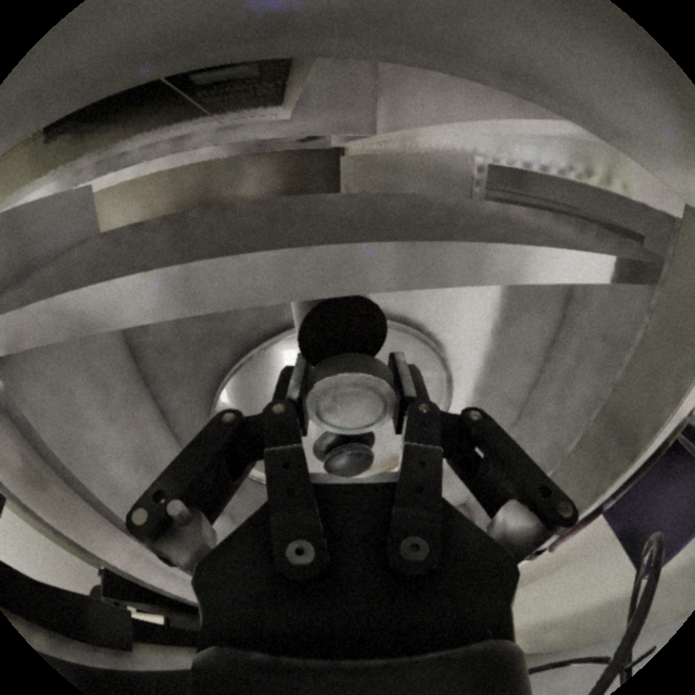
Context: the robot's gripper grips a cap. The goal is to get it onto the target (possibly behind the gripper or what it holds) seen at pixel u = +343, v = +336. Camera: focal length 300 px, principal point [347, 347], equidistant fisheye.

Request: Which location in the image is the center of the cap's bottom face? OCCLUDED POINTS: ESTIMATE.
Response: [350, 386]
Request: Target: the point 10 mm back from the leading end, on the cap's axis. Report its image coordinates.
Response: [351, 403]
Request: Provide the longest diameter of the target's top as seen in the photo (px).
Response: 92
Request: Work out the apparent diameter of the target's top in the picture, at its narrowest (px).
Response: 75
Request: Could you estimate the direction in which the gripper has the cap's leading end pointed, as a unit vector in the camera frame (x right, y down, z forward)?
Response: [-0.02, -0.63, 0.78]
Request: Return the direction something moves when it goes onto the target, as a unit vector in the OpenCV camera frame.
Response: [-0.23, -0.56, 0.79]
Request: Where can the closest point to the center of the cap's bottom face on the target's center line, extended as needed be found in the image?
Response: [348, 347]
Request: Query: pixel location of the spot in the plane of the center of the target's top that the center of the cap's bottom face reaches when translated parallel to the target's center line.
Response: [346, 374]
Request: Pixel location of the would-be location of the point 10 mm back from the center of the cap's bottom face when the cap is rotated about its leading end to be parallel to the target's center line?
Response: [356, 401]
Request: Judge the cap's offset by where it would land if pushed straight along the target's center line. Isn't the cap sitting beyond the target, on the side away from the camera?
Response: Yes
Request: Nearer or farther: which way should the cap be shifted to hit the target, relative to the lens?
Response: Nearer
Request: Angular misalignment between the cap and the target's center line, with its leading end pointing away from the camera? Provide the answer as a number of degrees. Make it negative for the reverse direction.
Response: 0.0
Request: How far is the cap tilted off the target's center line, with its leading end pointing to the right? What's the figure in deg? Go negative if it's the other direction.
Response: 13.0
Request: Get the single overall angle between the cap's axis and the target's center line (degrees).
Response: 13.0
